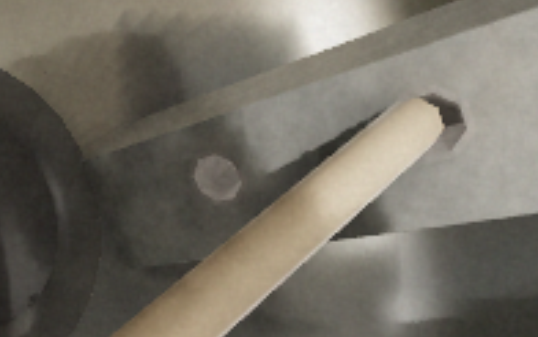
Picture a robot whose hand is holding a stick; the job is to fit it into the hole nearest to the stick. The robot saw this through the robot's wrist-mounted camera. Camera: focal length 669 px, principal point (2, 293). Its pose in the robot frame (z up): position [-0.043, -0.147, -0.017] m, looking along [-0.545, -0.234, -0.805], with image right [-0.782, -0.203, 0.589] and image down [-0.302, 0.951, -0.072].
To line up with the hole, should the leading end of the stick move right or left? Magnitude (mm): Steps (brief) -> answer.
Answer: Leading end at (413, 123), hole at (427, 125)
Gap along the axis ≈ 1.8 mm
Pushed straight in, it lands at (416, 120)
Its miss has a component of 12.1 px left
Scale that way ≈ 5.49 px/mm
Offset = 12.1 / 5.49 = 2.2 mm
Answer: right, 2.2 mm

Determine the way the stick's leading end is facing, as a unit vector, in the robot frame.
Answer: [-0.65, -0.75, 0.14]

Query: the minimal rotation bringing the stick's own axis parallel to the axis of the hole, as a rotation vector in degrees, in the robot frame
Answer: [6, -5, 0]

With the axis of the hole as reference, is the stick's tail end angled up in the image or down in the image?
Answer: down

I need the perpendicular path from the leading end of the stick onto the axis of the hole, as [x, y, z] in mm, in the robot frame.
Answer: [-1.3, 1.1, 1.5]
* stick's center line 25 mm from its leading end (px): (347, 181)
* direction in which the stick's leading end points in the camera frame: [0.74, -0.53, 0.42]
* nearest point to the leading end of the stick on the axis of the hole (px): (424, 129)
